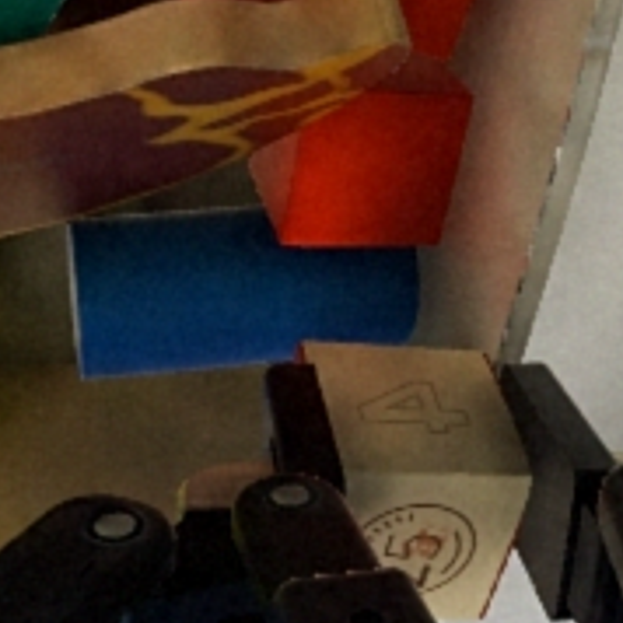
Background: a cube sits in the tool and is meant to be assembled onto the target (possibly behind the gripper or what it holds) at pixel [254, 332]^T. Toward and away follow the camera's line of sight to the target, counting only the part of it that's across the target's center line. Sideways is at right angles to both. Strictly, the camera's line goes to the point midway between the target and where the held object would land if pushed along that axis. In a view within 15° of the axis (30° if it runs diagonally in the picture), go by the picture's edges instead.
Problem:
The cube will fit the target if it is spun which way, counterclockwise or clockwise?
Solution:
counterclockwise
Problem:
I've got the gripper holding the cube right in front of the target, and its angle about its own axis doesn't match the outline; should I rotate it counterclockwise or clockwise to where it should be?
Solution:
Rotate it 7° counterclockwise.
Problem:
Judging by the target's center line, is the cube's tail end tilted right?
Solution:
No
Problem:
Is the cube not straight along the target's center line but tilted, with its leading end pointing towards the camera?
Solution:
No
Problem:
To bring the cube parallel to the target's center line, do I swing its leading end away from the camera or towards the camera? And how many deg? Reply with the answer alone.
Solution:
Towards, 5°
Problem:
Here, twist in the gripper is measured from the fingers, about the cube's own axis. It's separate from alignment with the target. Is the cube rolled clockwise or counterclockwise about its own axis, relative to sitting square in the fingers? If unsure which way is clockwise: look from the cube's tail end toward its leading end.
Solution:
Clockwise
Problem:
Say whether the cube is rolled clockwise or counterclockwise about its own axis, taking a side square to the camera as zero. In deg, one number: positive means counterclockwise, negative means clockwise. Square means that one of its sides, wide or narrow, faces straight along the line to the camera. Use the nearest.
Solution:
-24
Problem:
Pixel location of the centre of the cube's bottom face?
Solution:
(373, 420)
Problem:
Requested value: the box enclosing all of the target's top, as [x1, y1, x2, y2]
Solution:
[78, 289, 423, 372]
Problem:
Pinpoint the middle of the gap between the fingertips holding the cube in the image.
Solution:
(401, 422)
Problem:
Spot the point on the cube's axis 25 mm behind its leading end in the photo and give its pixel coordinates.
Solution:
(401, 529)
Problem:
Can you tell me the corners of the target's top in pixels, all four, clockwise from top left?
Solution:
(78, 320), (423, 289), (416, 340), (80, 372)
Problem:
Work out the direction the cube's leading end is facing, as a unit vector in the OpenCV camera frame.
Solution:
[0.00, -0.36, 0.93]
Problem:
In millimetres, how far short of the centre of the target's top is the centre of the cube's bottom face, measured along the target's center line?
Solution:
30.6 mm
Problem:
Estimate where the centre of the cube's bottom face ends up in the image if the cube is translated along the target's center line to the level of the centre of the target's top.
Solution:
(324, 309)
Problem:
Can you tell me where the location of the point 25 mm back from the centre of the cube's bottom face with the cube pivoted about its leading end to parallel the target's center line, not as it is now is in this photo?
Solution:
(422, 531)
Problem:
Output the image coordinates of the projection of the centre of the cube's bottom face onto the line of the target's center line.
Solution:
(294, 446)
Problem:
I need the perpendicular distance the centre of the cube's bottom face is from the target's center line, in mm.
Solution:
12.9 mm
